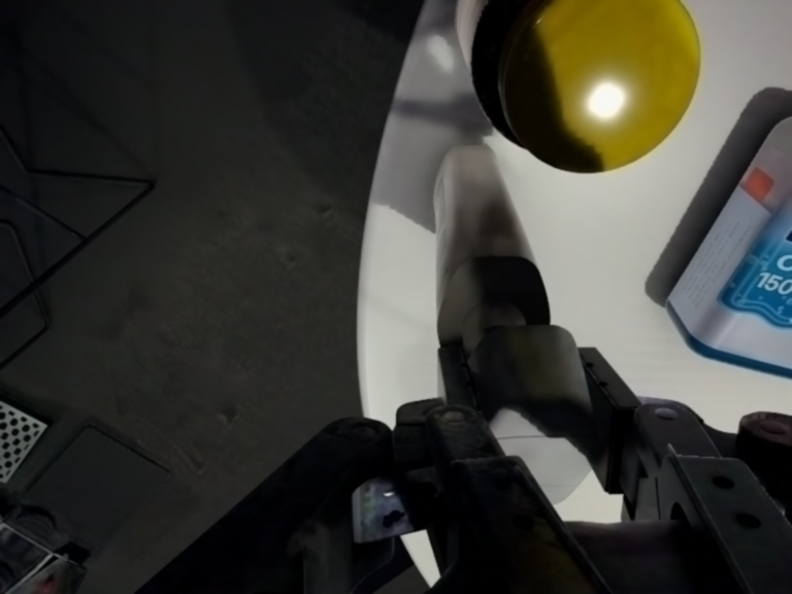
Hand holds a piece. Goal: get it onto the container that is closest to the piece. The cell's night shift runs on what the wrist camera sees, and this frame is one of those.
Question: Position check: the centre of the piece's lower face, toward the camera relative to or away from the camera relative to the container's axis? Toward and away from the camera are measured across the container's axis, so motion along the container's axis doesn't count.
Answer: Away

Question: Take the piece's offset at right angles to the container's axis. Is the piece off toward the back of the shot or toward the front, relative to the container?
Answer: Toward the back

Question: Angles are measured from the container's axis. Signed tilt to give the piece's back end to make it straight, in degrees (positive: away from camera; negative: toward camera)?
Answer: -11°

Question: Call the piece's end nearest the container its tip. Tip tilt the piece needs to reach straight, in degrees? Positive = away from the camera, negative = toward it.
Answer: +11°

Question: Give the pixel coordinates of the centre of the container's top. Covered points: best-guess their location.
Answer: (499, 353)

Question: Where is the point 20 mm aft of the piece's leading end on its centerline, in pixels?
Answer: (533, 451)

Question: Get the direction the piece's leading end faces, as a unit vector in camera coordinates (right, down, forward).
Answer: [-0.01, -0.68, 0.73]

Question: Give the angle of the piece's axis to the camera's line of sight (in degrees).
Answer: 52 deg

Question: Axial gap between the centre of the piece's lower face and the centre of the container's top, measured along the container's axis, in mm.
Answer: 6 mm

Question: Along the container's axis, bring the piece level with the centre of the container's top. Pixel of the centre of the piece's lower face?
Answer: (516, 369)

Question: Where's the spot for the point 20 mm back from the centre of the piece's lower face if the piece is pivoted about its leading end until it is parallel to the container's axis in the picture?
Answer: (531, 440)

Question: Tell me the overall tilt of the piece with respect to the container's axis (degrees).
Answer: 11 deg
